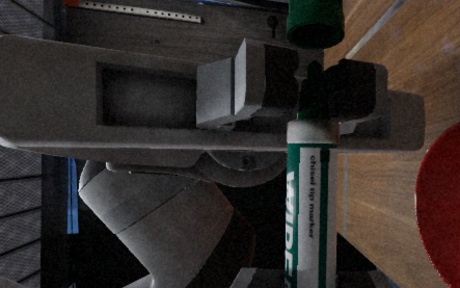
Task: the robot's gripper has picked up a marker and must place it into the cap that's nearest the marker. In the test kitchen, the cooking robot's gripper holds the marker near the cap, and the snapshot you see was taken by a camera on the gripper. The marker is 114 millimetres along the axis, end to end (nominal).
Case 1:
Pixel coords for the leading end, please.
(314,59)

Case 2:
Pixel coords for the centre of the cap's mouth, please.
(315,36)

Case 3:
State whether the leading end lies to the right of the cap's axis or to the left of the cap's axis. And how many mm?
0.1 mm left

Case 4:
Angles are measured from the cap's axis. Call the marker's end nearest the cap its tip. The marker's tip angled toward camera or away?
toward

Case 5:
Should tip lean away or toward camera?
away

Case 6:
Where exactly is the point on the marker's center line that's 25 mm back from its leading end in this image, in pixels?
(313,137)

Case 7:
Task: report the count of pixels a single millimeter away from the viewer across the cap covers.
1.6

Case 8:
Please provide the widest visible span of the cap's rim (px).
49

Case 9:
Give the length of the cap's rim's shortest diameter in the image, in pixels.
25

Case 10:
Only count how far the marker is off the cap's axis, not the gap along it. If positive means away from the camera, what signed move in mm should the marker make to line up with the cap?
-3.3 mm

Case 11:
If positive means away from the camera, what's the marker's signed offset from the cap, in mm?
+3.3 mm

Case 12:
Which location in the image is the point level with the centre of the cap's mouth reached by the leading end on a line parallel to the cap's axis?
(315,42)

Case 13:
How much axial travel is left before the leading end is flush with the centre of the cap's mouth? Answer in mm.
5.7 mm

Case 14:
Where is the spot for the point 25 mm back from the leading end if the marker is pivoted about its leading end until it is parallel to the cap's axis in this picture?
(313,137)

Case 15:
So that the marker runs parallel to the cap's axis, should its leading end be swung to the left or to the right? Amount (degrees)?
1° left

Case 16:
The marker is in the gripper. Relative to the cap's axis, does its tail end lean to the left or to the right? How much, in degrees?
1° left

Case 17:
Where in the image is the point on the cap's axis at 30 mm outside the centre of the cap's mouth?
(314,134)

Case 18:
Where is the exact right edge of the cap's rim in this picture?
(340,36)
